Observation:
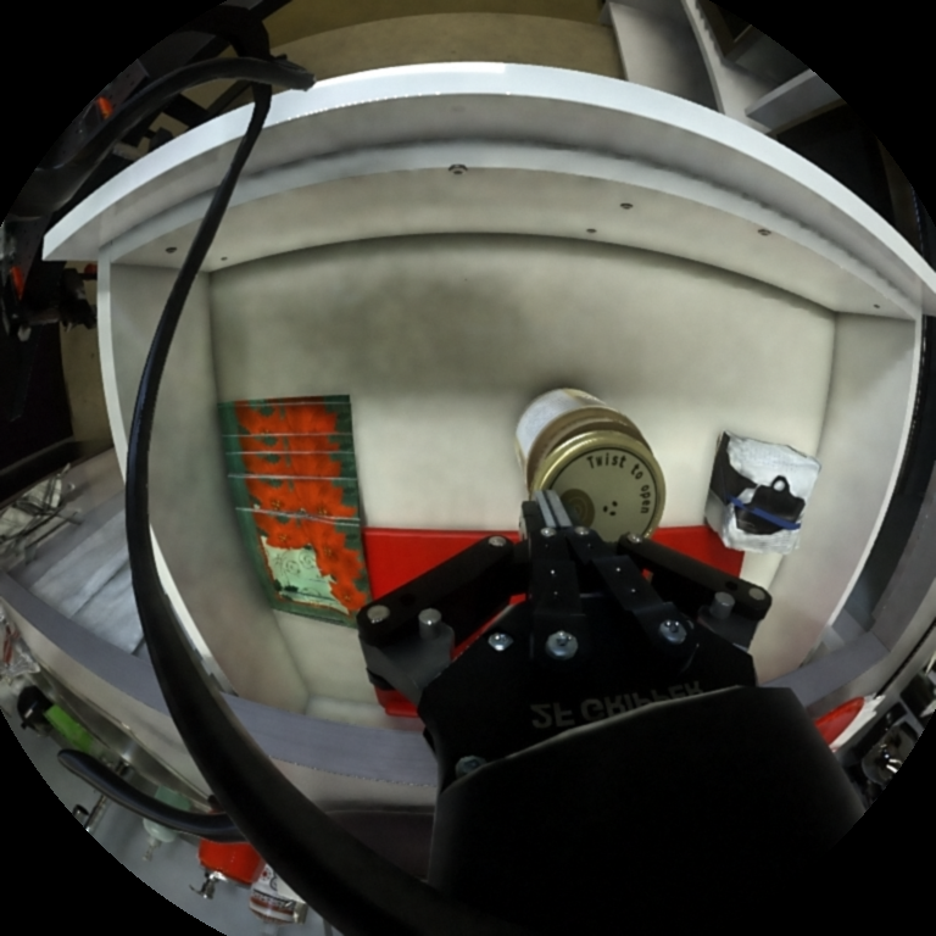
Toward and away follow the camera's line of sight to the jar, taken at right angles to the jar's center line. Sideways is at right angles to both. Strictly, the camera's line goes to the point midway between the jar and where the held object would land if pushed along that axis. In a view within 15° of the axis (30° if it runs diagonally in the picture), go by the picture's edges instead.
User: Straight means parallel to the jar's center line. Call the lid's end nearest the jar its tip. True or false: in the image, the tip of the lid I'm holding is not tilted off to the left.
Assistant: False
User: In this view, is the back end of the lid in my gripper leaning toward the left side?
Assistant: No
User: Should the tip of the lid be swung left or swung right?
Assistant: It should be swung right.
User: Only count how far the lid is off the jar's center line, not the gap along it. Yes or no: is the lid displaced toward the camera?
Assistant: No
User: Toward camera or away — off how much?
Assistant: 4.2 mm away from the camera.
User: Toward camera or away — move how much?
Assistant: 4.2 mm toward the camera.
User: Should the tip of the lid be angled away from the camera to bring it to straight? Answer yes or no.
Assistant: no
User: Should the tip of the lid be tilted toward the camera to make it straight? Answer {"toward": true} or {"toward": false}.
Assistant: {"toward": true}
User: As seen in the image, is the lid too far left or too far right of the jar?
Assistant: Too far left
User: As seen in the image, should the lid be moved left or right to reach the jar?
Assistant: Right
